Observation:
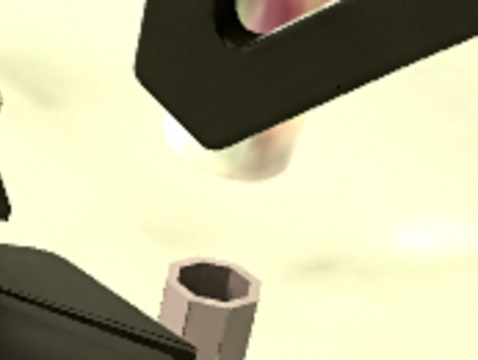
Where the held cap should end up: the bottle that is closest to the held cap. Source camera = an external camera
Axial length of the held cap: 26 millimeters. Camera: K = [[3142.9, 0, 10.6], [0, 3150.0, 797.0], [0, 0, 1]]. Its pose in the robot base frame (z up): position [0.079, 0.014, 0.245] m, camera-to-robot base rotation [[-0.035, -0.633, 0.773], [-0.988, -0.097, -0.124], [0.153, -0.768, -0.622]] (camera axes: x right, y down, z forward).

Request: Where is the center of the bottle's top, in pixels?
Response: (214, 281)
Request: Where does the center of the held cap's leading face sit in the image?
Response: (224, 148)
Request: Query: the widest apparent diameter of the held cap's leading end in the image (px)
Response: 134
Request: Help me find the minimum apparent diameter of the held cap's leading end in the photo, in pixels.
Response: 65
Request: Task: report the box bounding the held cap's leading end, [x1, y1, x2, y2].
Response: [160, 110, 288, 186]
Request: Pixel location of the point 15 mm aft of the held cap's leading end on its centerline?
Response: (263, 43)
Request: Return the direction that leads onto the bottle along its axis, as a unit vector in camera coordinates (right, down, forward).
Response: [-0.15, 0.77, 0.62]
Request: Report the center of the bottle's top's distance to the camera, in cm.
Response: 40.5 cm
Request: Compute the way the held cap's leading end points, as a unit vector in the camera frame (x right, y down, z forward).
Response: [-0.27, 0.71, 0.65]
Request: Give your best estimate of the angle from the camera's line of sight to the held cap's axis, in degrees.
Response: 61.8
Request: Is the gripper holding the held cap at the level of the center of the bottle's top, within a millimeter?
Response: no
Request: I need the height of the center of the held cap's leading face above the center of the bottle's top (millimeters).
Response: 16
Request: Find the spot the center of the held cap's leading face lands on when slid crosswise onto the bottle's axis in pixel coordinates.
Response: (238, 170)
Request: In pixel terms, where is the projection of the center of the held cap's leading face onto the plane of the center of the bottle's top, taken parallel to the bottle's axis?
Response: (200, 258)
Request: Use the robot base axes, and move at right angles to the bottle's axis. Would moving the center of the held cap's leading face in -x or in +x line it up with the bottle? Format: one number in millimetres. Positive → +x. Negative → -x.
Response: -6
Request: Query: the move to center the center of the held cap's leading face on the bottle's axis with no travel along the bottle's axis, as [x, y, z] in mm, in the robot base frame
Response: [-5.6, -1.3, 0.0]
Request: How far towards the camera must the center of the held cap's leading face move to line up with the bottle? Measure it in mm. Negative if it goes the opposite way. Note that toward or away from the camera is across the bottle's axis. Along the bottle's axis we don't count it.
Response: +5
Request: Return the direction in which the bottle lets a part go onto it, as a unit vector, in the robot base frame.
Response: [0.00, 0.00, -1.00]
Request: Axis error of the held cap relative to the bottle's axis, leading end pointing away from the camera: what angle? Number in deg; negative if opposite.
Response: +2.2
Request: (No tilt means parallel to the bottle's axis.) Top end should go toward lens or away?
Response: away
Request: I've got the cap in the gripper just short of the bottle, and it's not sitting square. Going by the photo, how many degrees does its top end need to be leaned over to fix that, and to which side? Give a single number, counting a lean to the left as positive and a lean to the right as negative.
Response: 7.2°
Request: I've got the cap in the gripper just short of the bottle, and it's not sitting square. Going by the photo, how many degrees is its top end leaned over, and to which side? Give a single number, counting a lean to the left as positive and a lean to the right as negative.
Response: -7.2°
